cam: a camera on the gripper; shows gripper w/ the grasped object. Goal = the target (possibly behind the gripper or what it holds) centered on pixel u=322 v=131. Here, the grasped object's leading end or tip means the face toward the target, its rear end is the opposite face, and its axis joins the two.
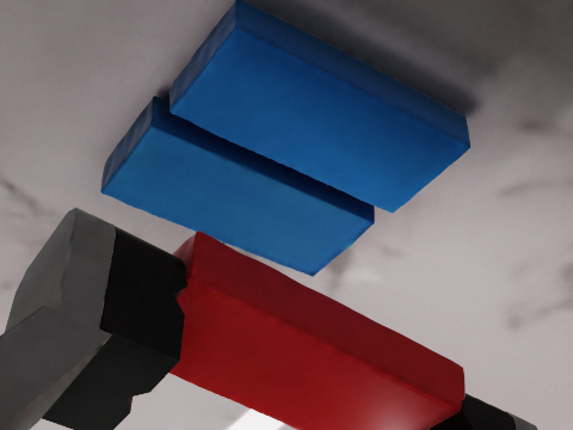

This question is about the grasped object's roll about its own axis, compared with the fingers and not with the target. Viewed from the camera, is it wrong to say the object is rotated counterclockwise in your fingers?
Yes

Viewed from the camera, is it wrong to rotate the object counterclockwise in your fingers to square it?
No

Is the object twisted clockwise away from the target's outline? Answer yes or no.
Yes

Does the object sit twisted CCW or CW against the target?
It sits twisted 2.6° CW.

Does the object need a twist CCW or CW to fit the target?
It needs a 2.6° twist CCW.

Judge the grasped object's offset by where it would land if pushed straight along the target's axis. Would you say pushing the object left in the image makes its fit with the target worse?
Yes

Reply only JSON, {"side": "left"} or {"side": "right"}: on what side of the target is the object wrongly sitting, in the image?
{"side": "left"}

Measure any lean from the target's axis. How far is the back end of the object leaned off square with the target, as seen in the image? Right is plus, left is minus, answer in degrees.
-4.2°

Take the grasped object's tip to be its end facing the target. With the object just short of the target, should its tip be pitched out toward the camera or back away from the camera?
Out toward the camera

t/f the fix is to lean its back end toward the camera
false

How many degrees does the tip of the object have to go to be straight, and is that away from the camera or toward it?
2.3°, toward the camera
